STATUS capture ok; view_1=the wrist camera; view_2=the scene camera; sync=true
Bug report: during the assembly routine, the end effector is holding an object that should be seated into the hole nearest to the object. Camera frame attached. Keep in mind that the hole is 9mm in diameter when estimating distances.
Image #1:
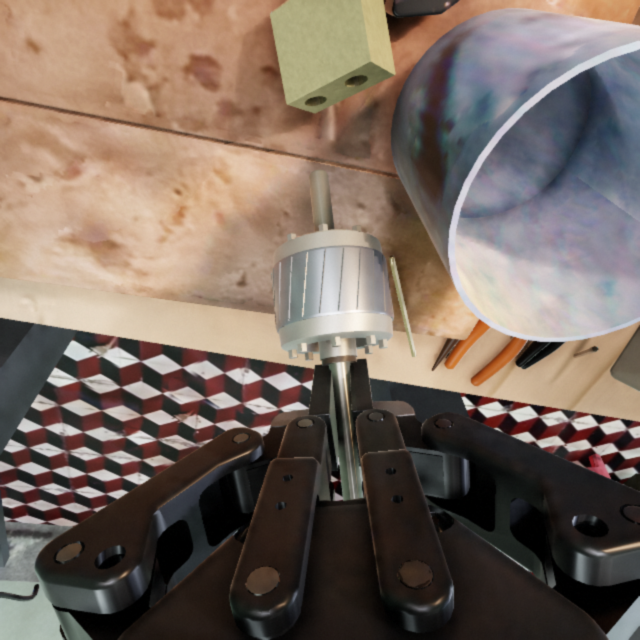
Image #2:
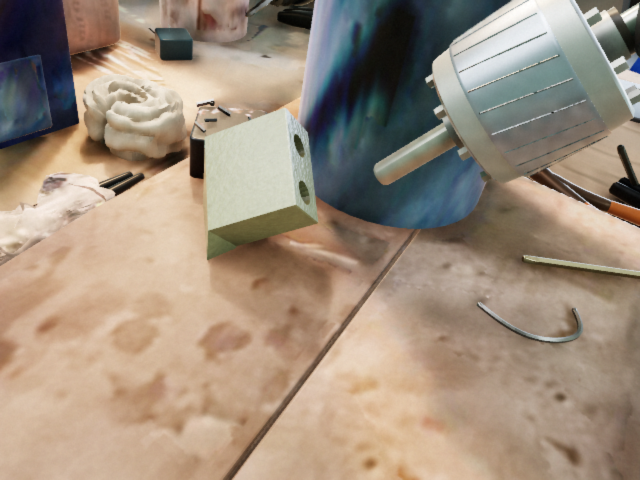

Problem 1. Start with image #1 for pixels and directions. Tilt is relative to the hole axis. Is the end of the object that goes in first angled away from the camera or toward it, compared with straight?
away
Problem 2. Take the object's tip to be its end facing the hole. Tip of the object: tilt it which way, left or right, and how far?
3° to the left
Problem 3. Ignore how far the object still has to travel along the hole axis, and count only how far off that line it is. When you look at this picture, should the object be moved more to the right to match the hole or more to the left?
right
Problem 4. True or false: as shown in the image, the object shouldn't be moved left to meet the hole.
True
